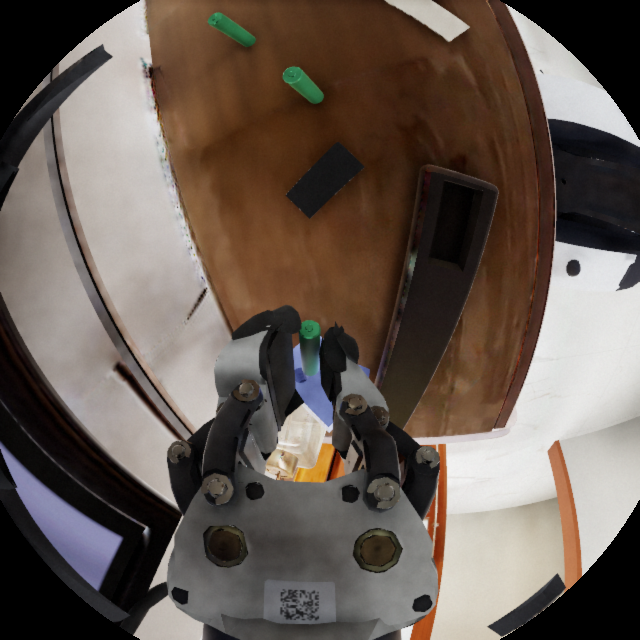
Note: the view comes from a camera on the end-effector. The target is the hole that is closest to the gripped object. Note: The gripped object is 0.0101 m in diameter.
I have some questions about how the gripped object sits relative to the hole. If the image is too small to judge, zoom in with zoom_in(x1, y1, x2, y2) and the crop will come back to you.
zoom_in(250, 310, 350, 410)
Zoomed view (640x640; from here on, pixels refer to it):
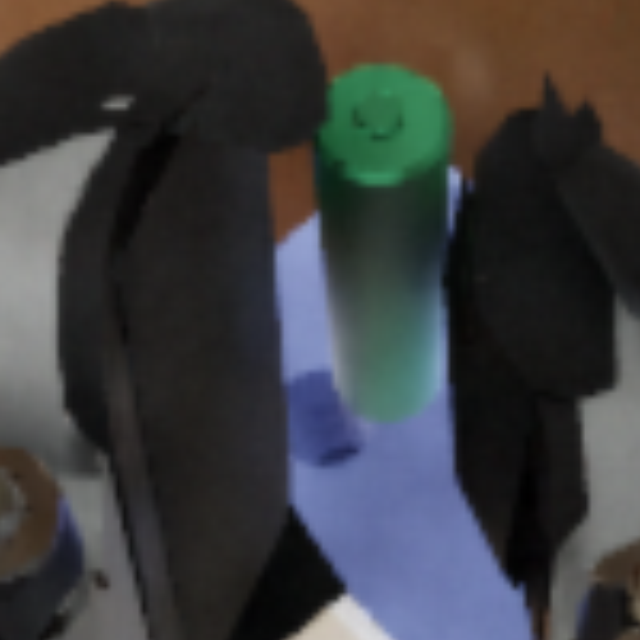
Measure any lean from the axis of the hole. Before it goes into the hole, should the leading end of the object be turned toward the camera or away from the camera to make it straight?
away
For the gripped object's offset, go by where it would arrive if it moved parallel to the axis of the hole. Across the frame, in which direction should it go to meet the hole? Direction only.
left
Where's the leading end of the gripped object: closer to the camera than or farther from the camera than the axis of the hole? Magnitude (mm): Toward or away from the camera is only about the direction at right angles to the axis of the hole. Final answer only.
closer, 4 mm
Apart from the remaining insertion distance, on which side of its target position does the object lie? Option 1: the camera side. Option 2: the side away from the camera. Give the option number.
1
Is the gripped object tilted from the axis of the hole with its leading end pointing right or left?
left
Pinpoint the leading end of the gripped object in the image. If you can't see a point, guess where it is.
(387, 375)
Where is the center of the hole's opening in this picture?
(322, 417)
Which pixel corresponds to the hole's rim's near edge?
(336, 464)
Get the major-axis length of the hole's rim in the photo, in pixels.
103 px
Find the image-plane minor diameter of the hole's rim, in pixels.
96 px
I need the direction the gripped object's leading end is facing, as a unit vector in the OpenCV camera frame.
[-0.02, 0.58, 0.82]
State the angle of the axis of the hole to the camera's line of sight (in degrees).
20°
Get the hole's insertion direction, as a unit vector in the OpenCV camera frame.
[0.05, 0.52, 0.86]
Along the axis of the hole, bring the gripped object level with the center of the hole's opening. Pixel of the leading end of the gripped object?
(401, 435)
